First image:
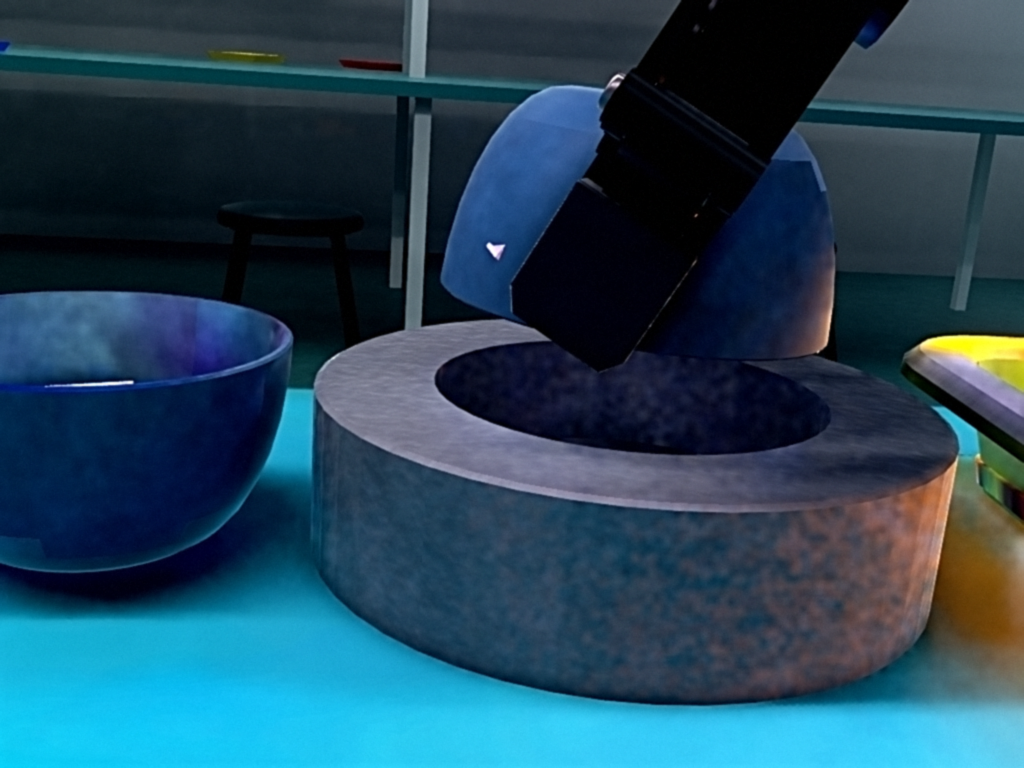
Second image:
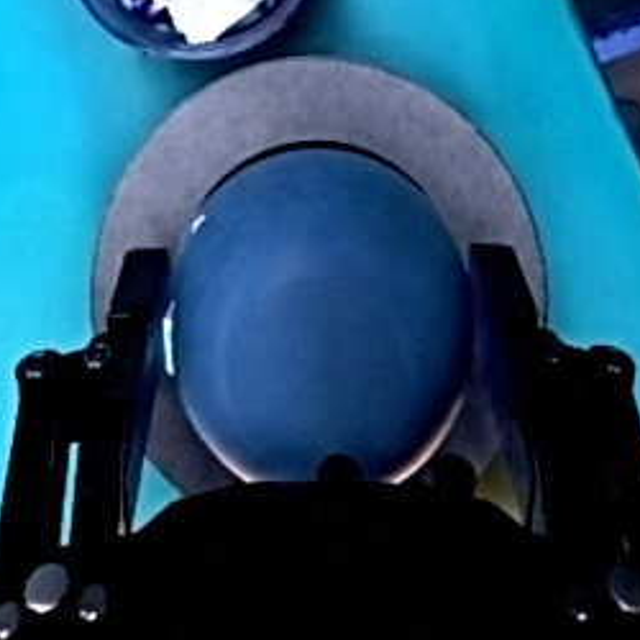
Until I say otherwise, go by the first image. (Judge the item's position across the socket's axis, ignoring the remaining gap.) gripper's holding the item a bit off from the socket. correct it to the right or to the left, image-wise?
to the right
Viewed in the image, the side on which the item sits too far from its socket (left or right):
Left
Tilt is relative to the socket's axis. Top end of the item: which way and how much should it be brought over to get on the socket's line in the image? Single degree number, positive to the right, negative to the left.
-4°
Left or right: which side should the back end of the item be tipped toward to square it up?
Left
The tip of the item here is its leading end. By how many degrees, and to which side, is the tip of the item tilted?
4° to the left
